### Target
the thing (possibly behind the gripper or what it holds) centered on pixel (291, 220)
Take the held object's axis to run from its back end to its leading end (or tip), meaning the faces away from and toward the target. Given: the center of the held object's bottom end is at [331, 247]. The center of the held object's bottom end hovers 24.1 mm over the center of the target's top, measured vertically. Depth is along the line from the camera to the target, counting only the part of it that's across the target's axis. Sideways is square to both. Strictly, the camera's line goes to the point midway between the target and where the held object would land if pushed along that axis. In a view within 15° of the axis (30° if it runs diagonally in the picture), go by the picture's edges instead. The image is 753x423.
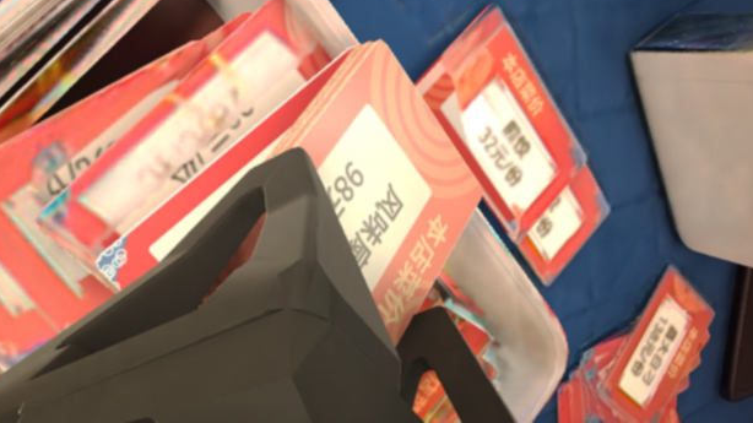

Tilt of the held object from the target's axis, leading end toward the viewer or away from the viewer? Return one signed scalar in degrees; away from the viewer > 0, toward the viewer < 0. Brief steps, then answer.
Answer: Leading end at [331, 247]
10 mm back along its center line: [358, 248]
If it were straight, that would be at [350, 258]
The difference has a component of 3.2 px away from the viewer
At about 3.52 px/mm, that's 3.2 / 3.52 = 0.9 mm
Its back end leans asin(0.9 / 10) = 5° that way, so its leading end points toward the viewer
=> -5
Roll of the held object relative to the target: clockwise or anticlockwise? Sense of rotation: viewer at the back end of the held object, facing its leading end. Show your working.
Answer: Across its leading end, its midline runs from [222, 409] to [415, 122]
Matched to the target, that would run from [214, 402] to [420, 129]
So it's rolled about 3° anticlockwise
=> Anticlockwise
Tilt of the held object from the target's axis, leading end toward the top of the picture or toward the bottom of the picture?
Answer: Down
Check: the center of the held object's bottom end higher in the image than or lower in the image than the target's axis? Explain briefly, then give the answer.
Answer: Leading end at [331, 247], target at [291, 220]
Gap along the axis ≈ 24.1 mm
Pushed straight on, it lands at [291, 224]
Its miss has a component of 3.6 px toward the bottom of the picture
Scale that way ≈ 3.64 px/mm
Offset = 3.6 / 3.64 = 1.0 mm
=> Lower
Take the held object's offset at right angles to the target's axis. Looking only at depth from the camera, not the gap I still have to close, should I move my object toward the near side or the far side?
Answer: Toward the near side.
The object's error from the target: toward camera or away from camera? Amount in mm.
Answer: Away from camera, 0.8 mm.
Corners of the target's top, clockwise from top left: [89, 262], [356, 39], [446, 187], [226, 398]
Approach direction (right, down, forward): [-0.52, -0.21, 0.83]
